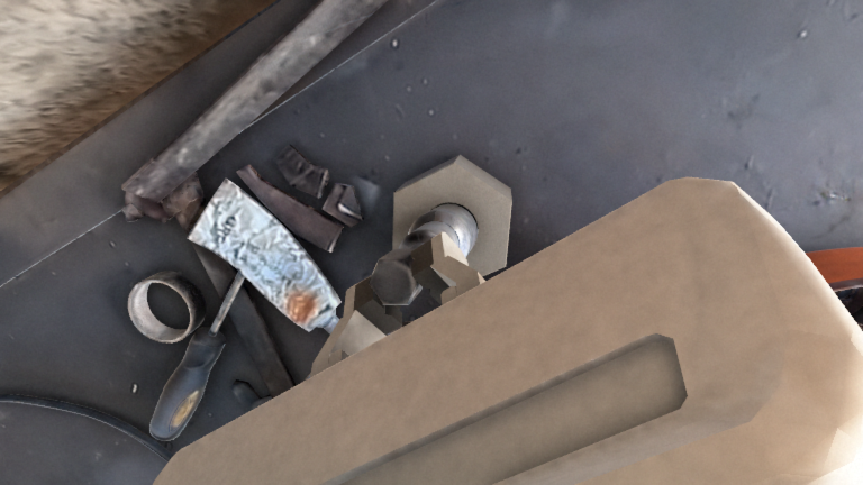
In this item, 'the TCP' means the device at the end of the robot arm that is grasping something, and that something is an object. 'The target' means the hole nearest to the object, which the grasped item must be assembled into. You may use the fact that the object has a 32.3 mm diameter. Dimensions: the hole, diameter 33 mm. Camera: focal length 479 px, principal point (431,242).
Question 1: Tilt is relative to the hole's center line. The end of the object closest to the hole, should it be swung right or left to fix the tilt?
It should be swung left.
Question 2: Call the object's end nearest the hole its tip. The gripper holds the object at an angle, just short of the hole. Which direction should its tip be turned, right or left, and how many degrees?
Left, 7 degrees
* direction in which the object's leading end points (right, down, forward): [0.22, -0.19, 0.96]
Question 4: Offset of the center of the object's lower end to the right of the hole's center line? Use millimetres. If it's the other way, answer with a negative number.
0
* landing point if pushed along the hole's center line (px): (450,230)
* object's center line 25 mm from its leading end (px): (441,239)
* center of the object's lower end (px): (450,231)
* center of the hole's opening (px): (450,230)
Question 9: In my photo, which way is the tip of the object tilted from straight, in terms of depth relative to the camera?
Away from the camera
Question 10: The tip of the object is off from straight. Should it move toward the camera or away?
toward
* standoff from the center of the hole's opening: 3 mm
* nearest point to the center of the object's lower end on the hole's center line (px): (449,231)
